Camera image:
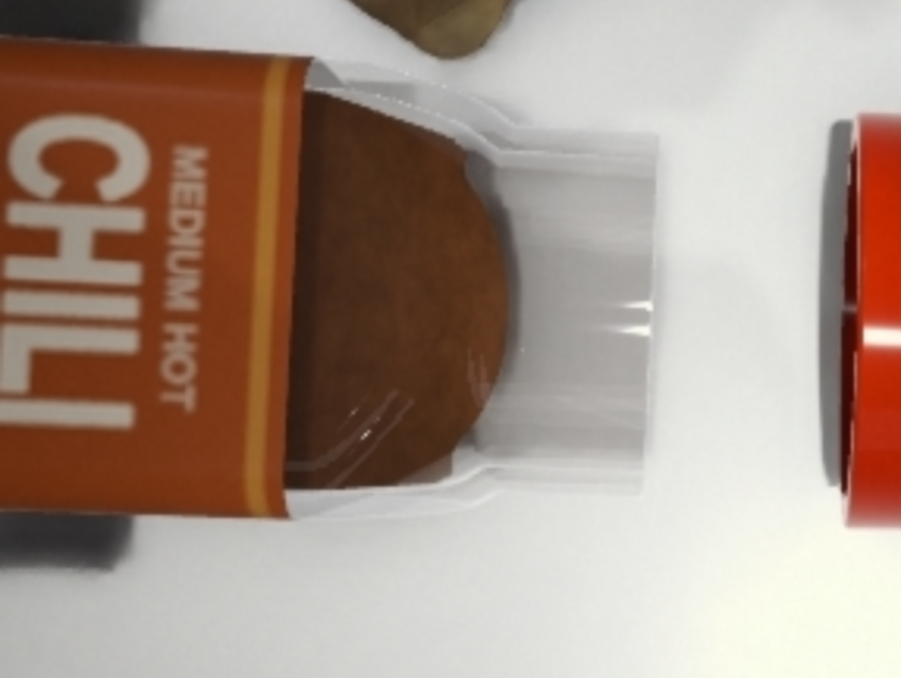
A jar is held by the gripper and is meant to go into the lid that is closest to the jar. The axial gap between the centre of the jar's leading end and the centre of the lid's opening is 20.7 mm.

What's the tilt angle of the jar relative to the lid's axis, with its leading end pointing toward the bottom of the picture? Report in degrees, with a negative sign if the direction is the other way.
1.2
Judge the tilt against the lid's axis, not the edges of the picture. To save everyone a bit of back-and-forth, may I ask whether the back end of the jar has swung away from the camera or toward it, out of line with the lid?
Toward
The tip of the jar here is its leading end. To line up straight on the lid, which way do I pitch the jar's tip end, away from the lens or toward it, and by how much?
Toward the lens, 5.9°
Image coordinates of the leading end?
[653, 317]
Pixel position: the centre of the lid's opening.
[850, 321]
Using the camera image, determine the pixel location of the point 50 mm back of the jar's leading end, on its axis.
[157, 292]
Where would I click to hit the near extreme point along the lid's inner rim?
[856, 321]
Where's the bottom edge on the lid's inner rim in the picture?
[845, 501]
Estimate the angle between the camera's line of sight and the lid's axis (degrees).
88.3°
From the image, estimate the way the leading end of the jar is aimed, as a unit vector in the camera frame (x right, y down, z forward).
[0.99, 0.04, 0.10]
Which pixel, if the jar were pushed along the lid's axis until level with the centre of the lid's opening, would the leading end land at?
[851, 322]
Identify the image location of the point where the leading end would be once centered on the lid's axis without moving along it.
[656, 316]
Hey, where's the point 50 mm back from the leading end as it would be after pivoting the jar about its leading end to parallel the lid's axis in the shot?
[178, 304]
